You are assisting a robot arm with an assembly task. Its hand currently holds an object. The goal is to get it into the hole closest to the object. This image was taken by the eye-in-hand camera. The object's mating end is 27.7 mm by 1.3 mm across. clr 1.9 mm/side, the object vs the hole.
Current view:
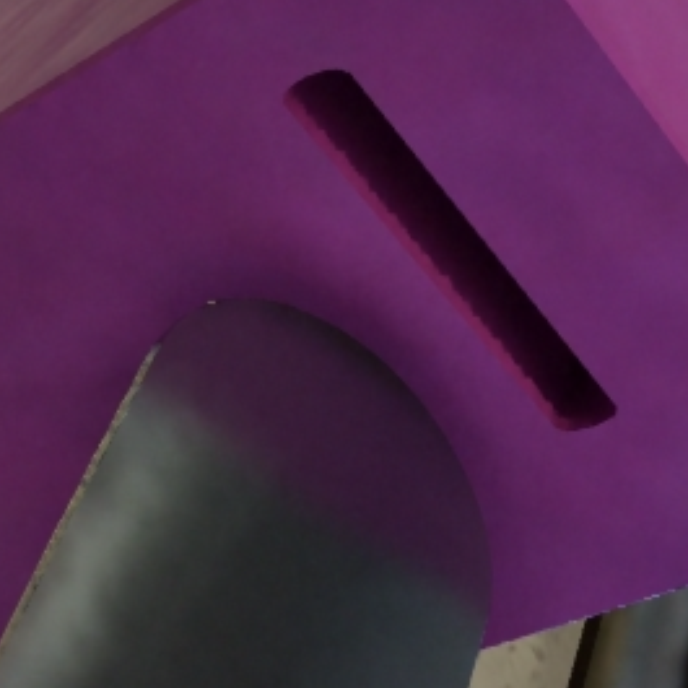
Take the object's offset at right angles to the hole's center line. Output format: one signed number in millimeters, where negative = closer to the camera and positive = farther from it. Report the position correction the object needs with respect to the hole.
-6.1

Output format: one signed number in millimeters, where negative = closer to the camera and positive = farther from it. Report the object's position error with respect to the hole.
6.1

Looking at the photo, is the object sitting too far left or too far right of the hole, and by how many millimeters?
Too far left, 2.8 mm

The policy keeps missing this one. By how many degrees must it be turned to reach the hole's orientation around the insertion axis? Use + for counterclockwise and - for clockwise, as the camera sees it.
-8.9°

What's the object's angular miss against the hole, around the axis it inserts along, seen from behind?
8.9 degrees counterclockwise

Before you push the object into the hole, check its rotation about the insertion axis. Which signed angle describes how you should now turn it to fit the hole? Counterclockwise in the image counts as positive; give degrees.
-8.9°

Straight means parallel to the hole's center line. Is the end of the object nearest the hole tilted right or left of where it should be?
right

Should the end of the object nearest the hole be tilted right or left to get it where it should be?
left

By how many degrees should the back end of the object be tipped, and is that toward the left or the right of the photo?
2.1°, toward the right.
